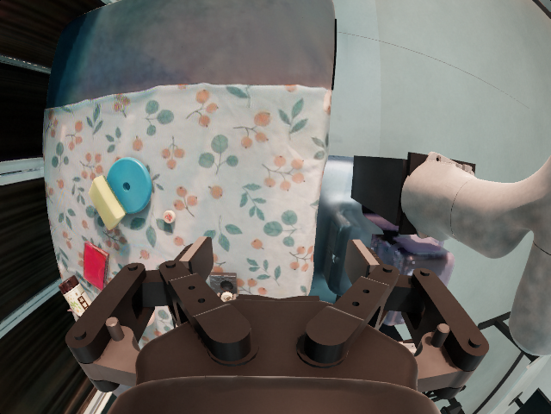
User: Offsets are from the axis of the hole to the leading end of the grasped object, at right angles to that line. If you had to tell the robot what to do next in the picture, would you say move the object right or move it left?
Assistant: I'd say move it left.

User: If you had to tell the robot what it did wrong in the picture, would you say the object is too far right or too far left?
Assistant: I'd say it's too far right.
